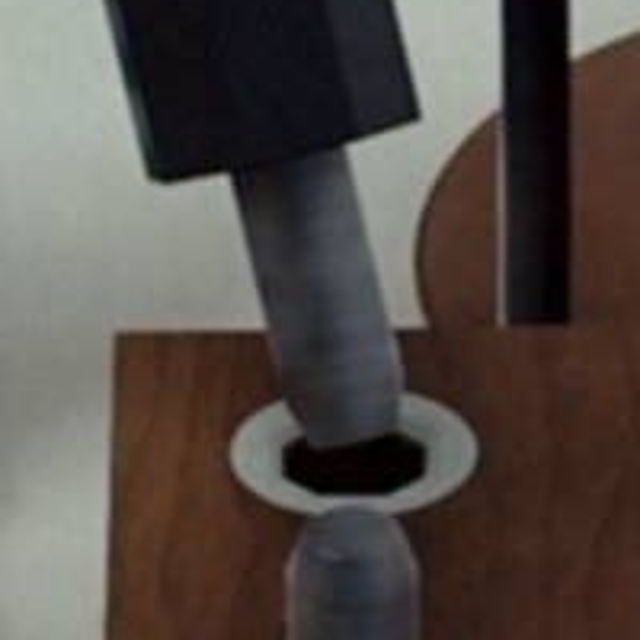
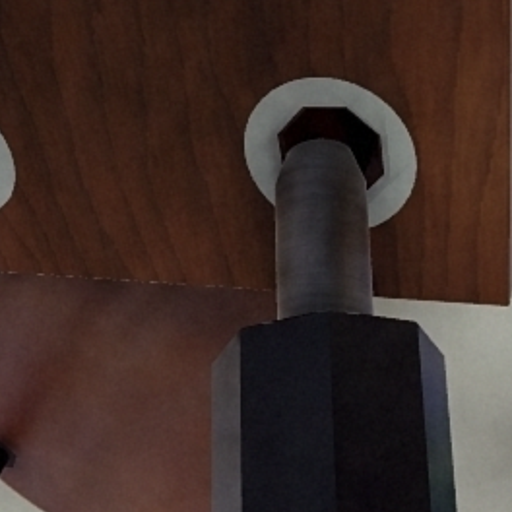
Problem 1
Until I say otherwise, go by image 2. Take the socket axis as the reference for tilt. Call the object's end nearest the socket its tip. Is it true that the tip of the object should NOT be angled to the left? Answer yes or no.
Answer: yes
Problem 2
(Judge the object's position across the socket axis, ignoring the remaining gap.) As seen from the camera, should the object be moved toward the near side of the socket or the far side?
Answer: far
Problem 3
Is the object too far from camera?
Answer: No
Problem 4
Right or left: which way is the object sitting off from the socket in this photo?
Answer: left
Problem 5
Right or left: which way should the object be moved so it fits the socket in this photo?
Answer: right
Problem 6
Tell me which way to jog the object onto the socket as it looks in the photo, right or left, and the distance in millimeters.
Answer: Right, 1.1 millimeters
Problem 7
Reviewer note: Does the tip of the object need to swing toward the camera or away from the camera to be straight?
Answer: The tip needs to swing 17° away from the camera.
